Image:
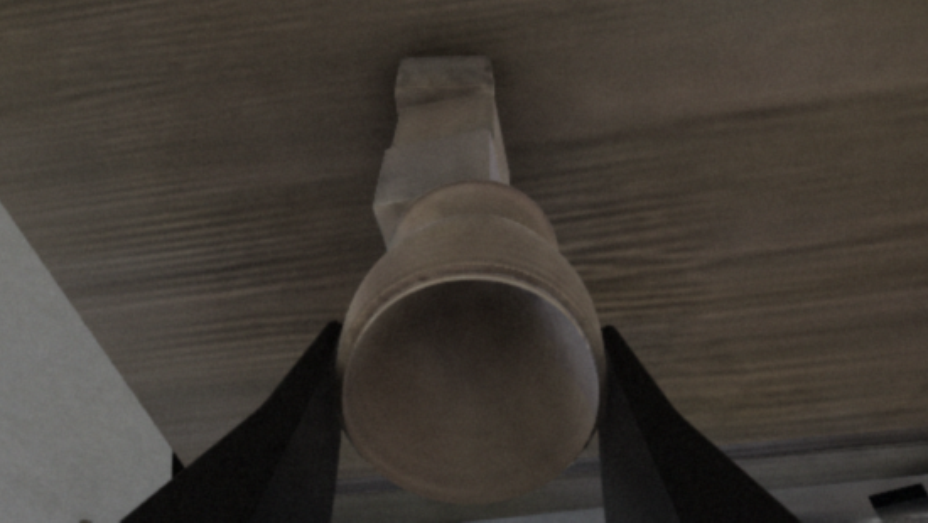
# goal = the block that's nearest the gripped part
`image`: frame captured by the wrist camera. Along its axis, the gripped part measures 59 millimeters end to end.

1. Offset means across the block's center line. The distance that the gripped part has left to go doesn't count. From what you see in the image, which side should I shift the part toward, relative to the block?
The left
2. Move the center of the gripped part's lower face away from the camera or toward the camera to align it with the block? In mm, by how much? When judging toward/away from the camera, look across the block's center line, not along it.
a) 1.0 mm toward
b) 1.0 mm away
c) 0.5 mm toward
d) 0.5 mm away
b
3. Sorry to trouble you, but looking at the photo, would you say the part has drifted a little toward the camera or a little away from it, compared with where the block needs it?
toward
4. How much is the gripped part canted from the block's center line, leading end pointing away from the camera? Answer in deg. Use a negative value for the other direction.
14
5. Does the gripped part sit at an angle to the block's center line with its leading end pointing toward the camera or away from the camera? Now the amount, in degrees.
14° away
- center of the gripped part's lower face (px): (472,259)
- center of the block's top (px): (443,245)
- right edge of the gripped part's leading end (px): (558,264)
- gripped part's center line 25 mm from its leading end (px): (471,307)
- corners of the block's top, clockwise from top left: (369,205), (489,184), (513,282), (402,299)
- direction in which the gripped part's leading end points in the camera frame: [0.00, -0.35, 0.94]
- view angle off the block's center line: 36°
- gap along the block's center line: 6.4 mm
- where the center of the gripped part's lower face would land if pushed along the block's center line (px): (472,243)
